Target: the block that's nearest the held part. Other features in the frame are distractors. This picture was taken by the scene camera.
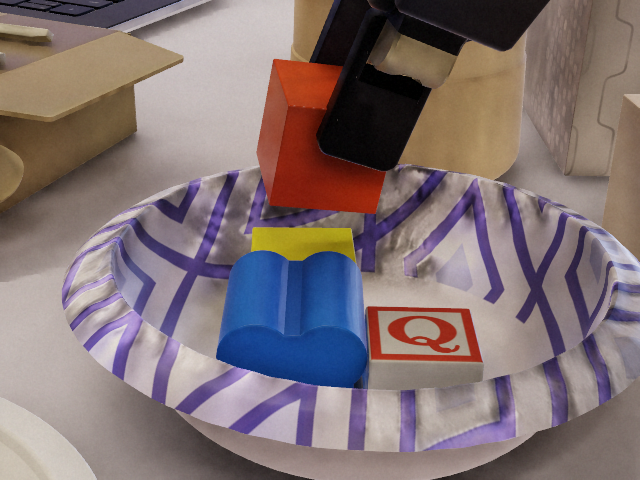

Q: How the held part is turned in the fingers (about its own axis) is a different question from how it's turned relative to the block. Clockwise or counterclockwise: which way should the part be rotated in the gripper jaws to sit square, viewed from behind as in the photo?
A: Clockwise

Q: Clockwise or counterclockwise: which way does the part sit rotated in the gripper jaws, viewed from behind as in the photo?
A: Counterclockwise

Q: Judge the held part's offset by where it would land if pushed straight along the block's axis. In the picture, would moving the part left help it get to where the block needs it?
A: Yes

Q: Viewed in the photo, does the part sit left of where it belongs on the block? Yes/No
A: No

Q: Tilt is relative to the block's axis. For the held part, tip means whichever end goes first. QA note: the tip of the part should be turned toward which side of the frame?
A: Right

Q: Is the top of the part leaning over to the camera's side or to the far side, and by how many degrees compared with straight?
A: To the camera's side, 5.6 degrees.

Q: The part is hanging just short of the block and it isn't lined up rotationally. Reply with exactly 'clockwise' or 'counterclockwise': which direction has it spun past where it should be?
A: counterclockwise
